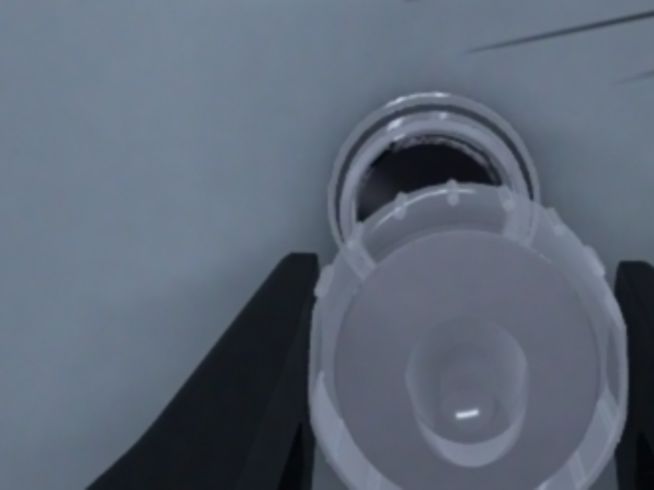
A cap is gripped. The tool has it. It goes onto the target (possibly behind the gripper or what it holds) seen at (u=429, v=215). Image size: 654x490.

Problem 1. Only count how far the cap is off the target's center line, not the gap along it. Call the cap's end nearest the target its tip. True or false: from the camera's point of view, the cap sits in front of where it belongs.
False
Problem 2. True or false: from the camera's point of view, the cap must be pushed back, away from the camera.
False
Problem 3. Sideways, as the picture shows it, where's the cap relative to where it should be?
Too far right
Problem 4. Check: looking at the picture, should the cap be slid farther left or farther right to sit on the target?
Farther left
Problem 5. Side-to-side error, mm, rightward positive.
2.5 mm
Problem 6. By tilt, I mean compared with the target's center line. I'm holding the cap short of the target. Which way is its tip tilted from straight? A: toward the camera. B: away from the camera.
B
